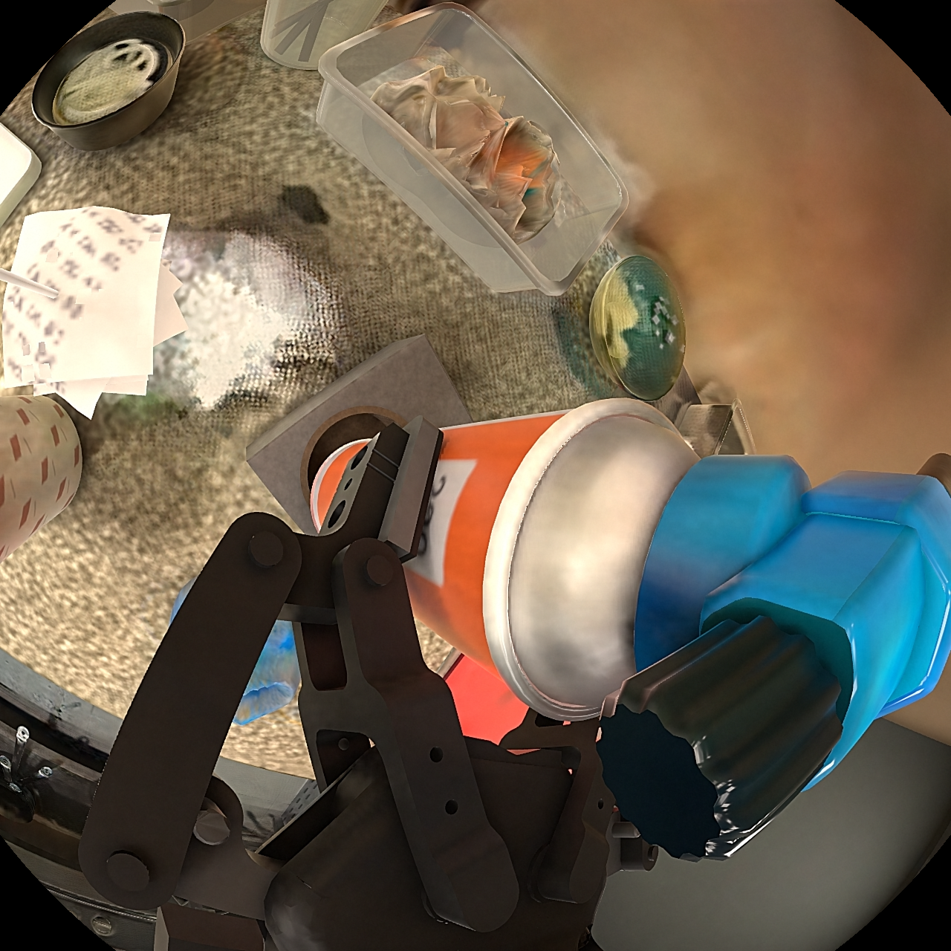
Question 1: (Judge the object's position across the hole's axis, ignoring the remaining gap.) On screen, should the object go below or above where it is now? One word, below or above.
above

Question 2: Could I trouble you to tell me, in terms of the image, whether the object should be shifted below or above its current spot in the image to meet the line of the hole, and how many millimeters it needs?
Above, 11.9 mm

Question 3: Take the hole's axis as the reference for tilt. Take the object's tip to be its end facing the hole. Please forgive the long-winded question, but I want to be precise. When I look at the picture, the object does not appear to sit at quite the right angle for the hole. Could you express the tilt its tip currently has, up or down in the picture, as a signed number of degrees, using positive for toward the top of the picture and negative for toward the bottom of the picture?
-9.5°

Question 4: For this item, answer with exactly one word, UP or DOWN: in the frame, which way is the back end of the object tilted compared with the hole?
UP

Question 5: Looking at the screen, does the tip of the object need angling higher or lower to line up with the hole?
Higher

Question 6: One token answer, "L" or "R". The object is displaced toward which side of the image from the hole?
L
